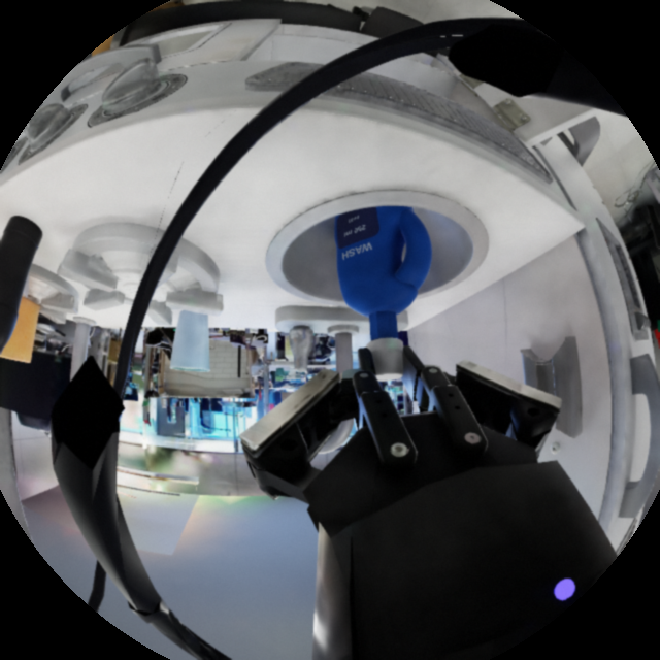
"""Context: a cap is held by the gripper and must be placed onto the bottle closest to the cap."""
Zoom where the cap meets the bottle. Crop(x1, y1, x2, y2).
crop(340, 320, 450, 430)
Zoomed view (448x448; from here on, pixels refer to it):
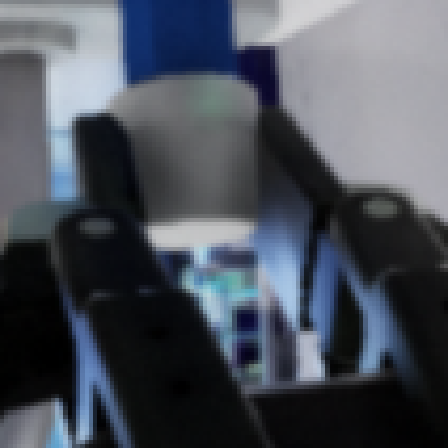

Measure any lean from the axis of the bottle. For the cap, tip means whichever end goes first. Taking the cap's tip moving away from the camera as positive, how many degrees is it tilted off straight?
10°

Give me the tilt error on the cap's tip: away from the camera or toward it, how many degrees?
Away from the camera, 10°

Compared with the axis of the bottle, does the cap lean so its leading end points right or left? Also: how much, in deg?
Left, 1°

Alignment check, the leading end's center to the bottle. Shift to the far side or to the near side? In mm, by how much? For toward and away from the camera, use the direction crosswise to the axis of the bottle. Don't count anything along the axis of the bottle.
Hard to tell from this view: probably between 12 mm to the near side and 4 mm to the far side. A closer look or another angle would help.

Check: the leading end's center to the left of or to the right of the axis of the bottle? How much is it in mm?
0 mm

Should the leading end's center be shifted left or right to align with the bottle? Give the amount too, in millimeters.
0 mm
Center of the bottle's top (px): [182, 84]
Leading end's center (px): [181, 101]
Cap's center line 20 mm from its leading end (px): [190, 218]
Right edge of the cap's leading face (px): [256, 94]
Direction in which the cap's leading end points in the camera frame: [-0.01, -0.92, 0.40]
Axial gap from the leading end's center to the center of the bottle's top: 3 mm
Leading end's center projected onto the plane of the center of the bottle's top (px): [179, 82]
